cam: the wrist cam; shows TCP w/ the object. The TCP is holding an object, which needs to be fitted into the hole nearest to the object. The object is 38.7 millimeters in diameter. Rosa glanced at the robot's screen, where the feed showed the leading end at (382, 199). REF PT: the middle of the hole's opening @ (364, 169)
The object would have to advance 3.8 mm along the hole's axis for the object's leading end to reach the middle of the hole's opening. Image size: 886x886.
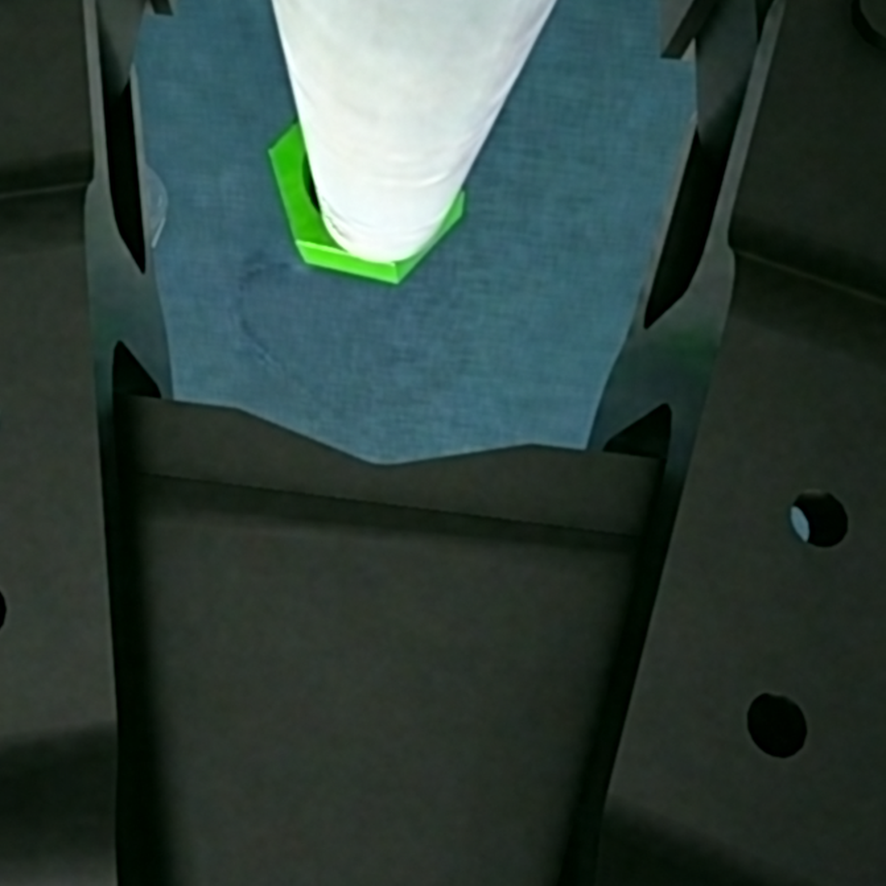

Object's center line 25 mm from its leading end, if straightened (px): (379, 180)
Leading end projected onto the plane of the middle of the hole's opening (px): (383, 202)
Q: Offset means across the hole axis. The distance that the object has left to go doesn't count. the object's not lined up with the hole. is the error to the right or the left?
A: to the right
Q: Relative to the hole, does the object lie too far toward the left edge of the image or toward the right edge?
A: It lies too far toward the right edge.
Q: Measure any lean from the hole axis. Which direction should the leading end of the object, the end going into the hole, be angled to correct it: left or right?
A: right
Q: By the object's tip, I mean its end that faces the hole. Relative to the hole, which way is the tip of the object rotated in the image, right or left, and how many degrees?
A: Left, 3 degrees
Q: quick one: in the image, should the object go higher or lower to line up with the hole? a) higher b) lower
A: a
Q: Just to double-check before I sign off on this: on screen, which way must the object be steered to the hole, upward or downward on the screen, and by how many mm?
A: Upward, 10.8 mm
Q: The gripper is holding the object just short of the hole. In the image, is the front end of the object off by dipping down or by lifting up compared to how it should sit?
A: up
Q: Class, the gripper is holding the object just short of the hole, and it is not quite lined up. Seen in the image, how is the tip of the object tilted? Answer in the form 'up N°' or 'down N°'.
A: up 5°
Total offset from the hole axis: 12.1 mm
